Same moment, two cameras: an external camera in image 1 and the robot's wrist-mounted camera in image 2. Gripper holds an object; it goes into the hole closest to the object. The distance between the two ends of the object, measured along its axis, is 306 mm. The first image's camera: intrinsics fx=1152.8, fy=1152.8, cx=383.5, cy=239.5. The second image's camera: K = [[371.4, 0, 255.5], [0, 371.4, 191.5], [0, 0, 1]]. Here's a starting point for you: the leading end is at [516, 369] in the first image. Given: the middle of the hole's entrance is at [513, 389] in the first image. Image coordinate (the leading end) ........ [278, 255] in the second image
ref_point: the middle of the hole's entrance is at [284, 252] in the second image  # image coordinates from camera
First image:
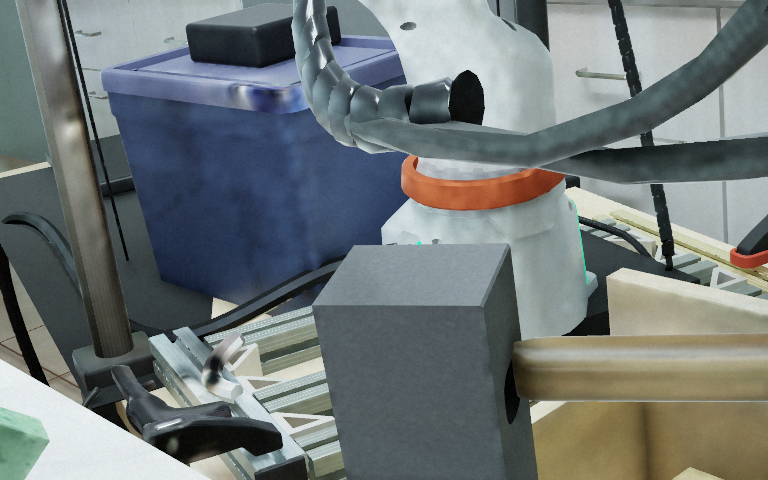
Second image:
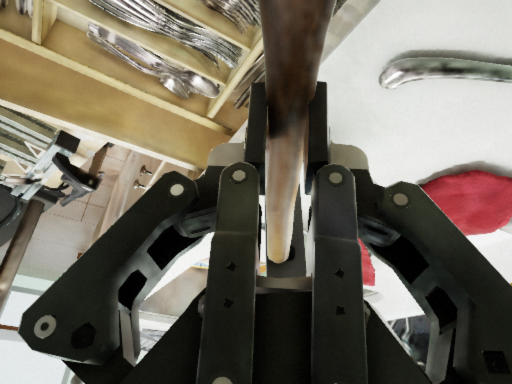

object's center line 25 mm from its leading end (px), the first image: [624, 369]
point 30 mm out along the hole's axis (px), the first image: [644, 392]
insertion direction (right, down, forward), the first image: [-0.95, 0.02, 0.32]
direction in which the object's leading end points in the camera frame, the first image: [-0.95, 0.04, 0.32]
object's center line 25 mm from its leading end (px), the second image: [278, 243]
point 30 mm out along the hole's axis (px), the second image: [286, 236]
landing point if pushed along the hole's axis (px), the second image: [278, 255]
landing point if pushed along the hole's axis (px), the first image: [515, 369]
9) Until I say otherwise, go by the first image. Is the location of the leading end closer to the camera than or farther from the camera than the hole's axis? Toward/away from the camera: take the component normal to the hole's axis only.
farther
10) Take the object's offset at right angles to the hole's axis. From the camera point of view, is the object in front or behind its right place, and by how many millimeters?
Behind, 2.8 mm
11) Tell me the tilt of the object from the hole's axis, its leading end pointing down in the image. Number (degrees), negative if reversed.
1
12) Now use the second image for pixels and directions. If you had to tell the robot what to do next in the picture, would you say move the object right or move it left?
I'd say move it right.
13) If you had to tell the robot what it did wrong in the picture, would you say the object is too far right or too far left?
I'd say it's too far left.
